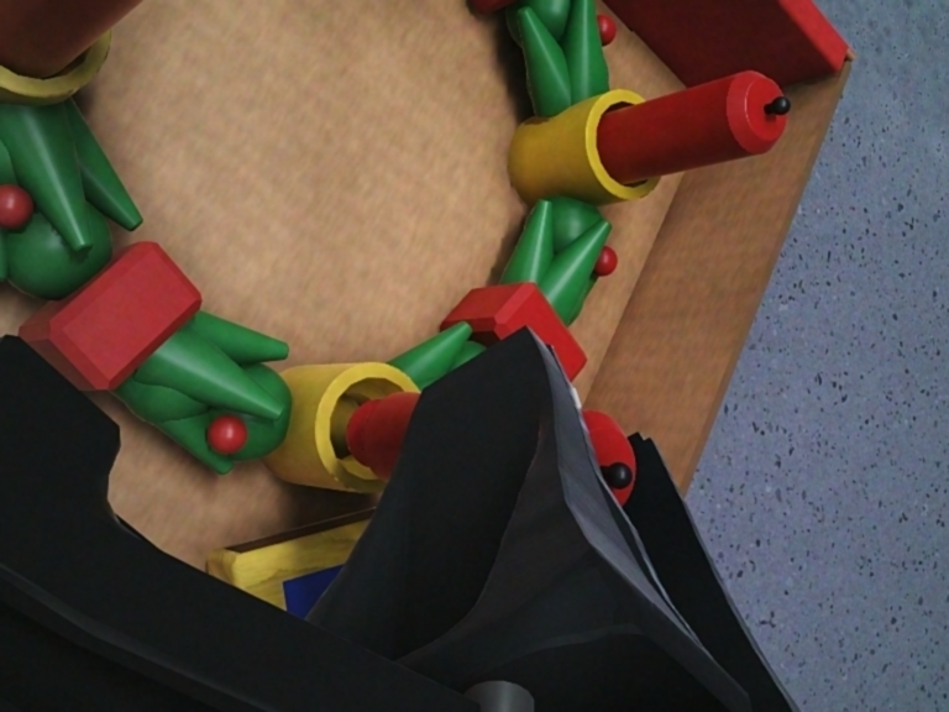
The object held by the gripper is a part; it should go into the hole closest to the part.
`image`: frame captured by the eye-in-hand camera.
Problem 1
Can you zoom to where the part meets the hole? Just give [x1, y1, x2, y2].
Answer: [260, 320, 490, 550]
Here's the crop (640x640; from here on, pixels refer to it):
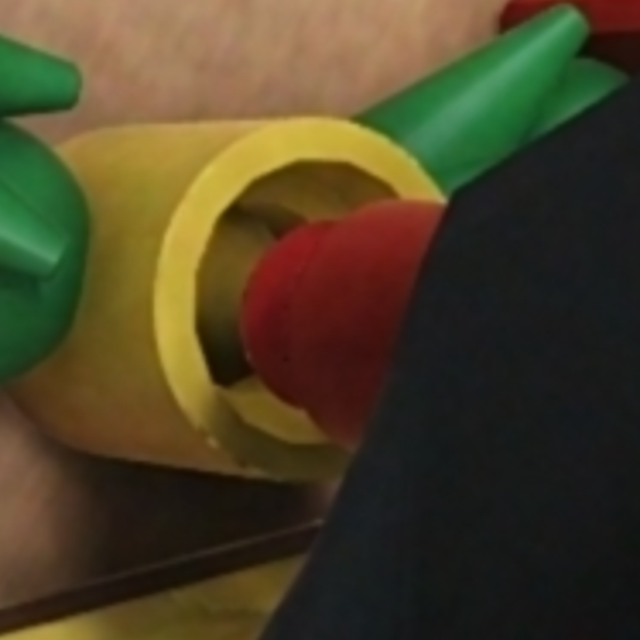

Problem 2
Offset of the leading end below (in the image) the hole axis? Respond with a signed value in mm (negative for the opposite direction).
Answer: 1

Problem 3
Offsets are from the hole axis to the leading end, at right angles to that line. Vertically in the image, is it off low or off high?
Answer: Low

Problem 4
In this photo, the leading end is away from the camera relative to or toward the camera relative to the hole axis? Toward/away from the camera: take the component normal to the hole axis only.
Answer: Toward

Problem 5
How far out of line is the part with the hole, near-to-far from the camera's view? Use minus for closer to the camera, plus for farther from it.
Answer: -3 mm

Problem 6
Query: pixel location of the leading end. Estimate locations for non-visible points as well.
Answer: [315, 314]

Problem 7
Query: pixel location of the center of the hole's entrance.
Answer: [319, 300]

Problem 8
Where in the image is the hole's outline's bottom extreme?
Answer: [310, 443]

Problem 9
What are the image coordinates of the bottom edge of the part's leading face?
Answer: [306, 409]

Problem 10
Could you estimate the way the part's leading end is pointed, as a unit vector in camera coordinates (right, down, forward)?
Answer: [-0.57, -0.03, 0.82]

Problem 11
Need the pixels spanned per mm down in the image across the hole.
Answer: 15.3

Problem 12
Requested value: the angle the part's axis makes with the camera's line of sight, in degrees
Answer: 30

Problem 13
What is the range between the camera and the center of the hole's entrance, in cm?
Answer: 20.3 cm

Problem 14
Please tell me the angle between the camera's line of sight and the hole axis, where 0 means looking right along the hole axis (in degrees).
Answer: 31

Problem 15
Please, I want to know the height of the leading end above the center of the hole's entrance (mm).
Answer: 4

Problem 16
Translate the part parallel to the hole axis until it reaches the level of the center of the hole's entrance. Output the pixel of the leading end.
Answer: [281, 312]
